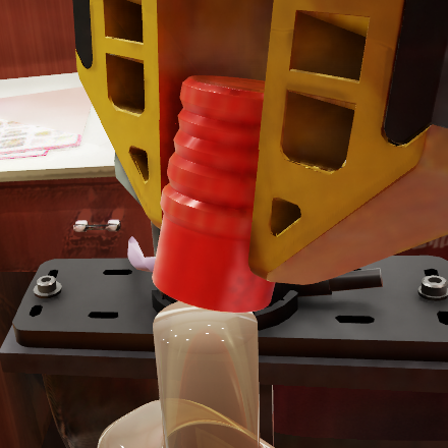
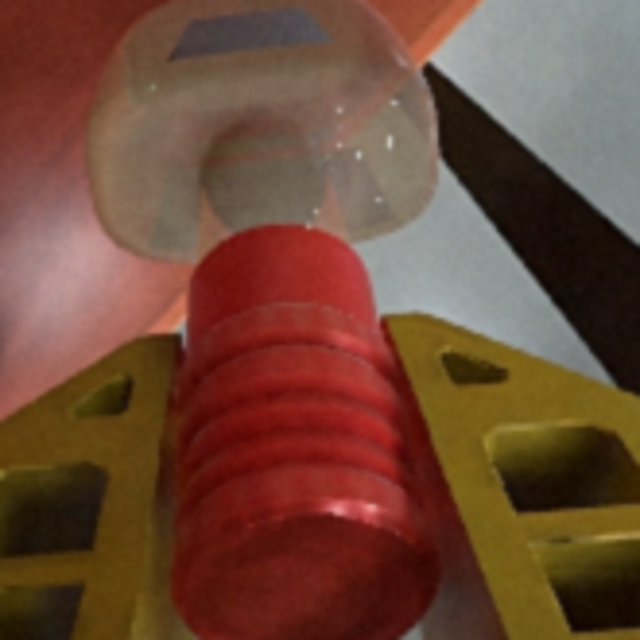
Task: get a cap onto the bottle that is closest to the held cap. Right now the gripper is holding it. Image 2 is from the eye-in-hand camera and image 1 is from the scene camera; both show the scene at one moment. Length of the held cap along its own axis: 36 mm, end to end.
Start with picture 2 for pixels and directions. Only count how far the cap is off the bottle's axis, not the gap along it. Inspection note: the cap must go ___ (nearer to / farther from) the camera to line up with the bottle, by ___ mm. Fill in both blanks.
Nearer to, 1.9 mm

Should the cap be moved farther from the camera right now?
No

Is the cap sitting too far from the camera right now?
Yes

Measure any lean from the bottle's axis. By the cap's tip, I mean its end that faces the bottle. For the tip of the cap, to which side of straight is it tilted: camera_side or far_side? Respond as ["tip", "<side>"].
["tip", "camera_side"]

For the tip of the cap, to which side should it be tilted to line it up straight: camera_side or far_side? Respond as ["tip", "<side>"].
["tip", "far_side"]
